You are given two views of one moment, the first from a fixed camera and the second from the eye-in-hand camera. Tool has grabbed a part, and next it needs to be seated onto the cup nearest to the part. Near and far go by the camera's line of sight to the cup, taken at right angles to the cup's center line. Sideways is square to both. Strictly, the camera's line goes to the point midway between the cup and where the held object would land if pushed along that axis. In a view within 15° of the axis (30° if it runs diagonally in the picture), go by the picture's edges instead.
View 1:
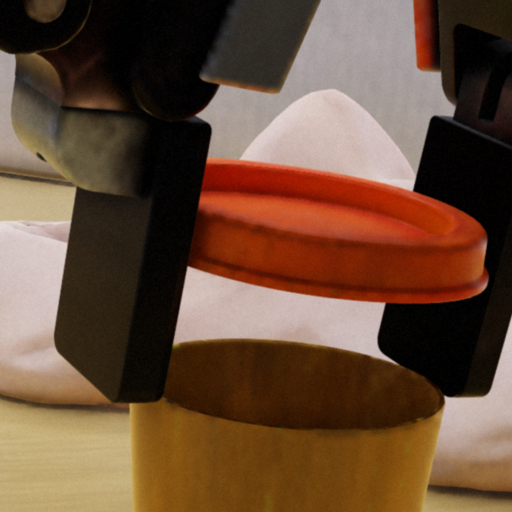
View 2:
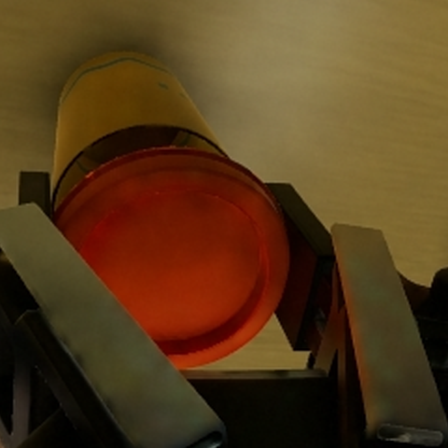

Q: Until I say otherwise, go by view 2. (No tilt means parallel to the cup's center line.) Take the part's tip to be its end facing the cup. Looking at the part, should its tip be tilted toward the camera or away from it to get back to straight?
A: toward
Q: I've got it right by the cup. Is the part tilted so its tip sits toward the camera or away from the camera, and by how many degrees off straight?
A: Tip away from the camera, 3.3°
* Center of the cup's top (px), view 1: [287, 380]
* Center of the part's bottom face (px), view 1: [301, 251]
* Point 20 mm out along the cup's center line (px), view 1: [302, 245]
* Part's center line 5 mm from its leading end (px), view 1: [306, 216]
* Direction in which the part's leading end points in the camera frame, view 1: [-0.15, 0.92, 0.37]
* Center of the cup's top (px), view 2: [149, 211]
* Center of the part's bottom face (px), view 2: [166, 260]
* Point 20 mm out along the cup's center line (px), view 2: [167, 261]
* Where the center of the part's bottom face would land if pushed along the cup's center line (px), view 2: [149, 212]
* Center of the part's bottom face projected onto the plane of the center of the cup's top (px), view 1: [287, 380]
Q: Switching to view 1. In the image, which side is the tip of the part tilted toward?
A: Left
